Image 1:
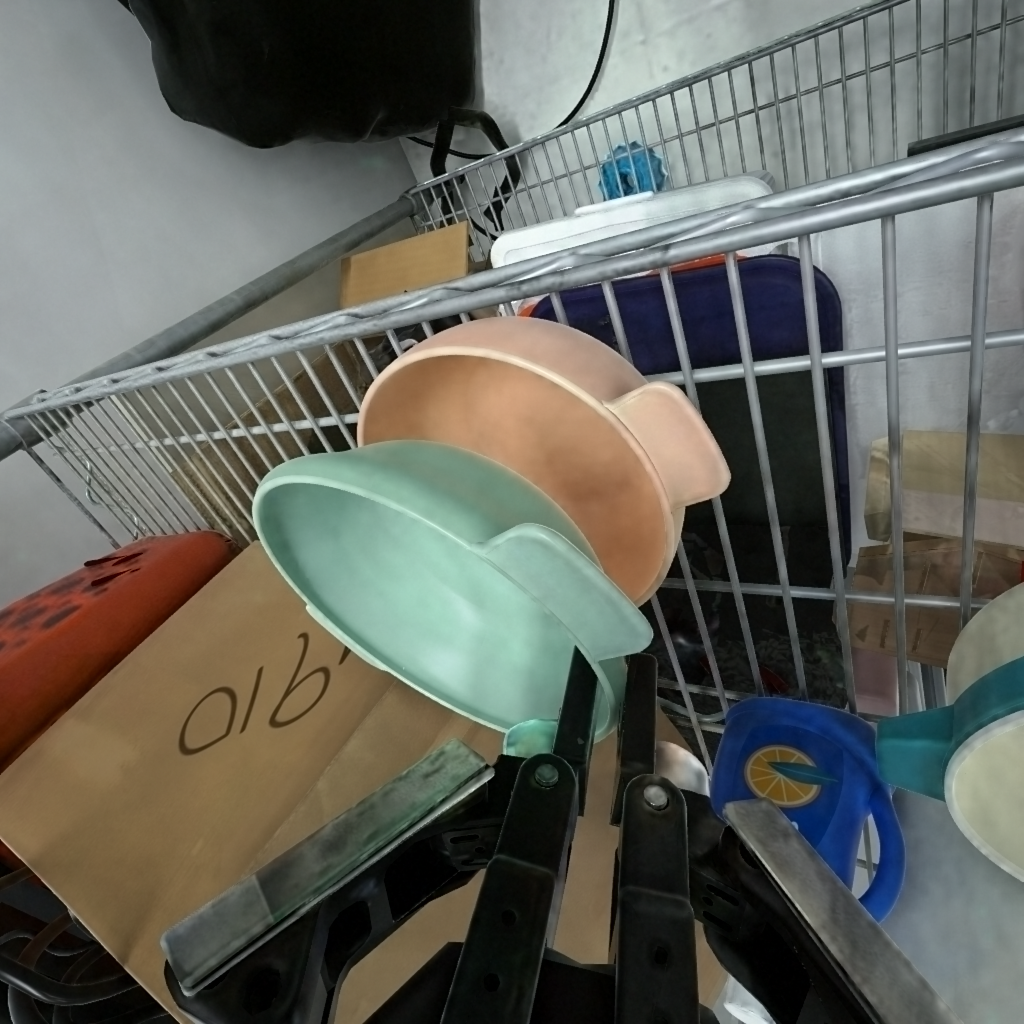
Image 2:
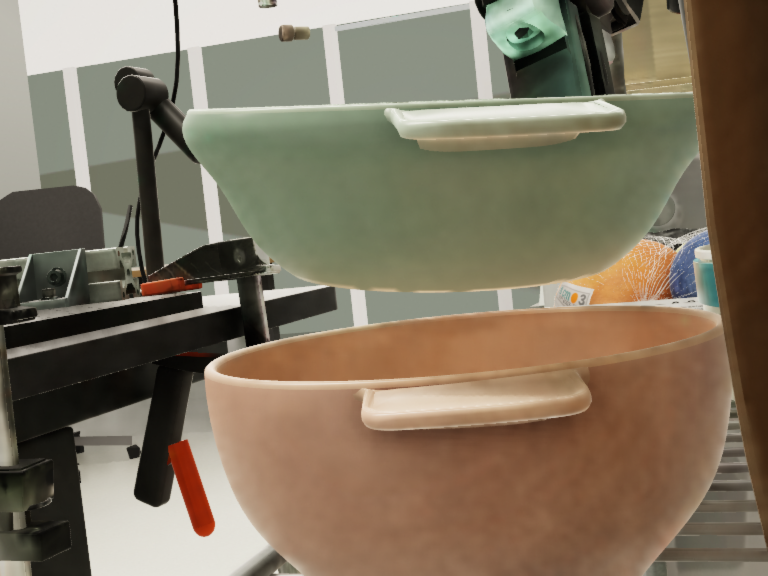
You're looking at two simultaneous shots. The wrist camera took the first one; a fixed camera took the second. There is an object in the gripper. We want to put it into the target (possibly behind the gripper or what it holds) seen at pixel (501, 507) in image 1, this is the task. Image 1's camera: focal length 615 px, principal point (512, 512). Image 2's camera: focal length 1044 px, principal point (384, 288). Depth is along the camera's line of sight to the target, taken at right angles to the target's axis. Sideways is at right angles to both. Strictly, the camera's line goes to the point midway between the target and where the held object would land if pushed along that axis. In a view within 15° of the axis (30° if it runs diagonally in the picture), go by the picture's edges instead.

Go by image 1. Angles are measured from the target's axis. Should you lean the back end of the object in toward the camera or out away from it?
toward
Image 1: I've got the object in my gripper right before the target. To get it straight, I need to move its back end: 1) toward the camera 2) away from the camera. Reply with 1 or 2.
1
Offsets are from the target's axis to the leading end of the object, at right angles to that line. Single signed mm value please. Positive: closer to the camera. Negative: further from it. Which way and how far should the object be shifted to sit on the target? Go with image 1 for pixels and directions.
-5.5
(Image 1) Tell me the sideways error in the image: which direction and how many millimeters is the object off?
Right, 1.3 mm
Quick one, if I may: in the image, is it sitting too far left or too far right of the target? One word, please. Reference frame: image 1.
right
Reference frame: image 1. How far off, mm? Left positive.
-1.3 mm
